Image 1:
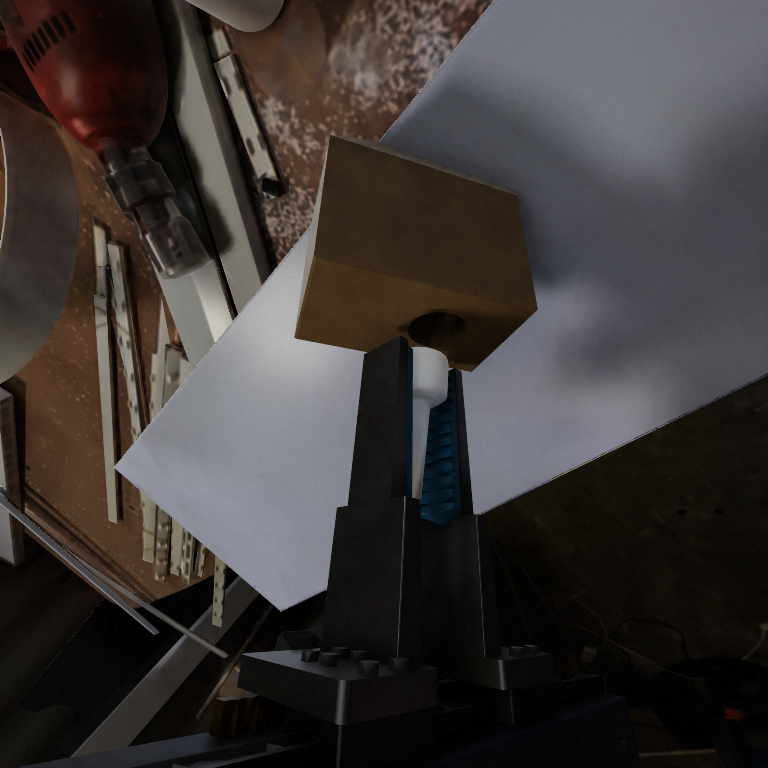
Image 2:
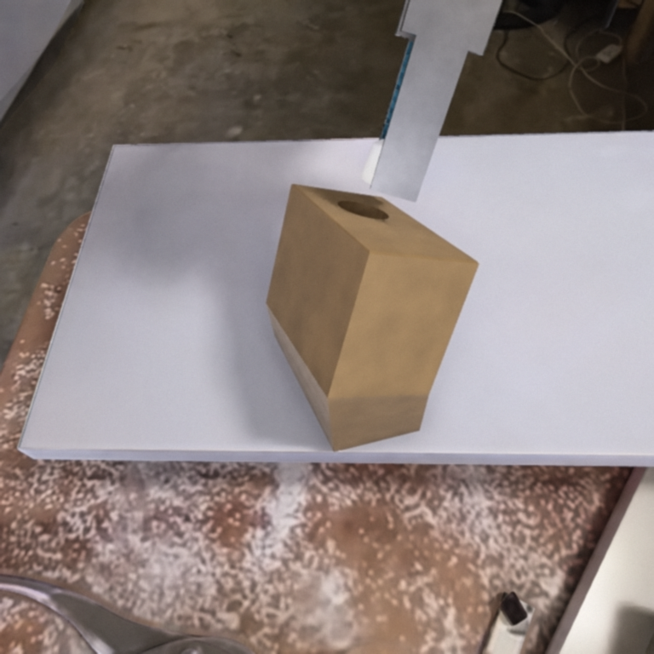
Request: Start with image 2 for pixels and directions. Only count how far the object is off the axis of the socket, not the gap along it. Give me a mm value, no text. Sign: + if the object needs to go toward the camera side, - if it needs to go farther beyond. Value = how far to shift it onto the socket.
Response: -3.5
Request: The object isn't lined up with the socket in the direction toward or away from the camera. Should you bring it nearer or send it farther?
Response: Farther
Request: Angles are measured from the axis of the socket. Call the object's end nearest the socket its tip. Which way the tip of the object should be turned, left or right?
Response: It should be turned to the right.
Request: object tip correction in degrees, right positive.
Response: 4
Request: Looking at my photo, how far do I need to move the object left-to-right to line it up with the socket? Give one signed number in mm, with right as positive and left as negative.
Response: -5.4 mm
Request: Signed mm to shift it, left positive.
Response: 5.4 mm
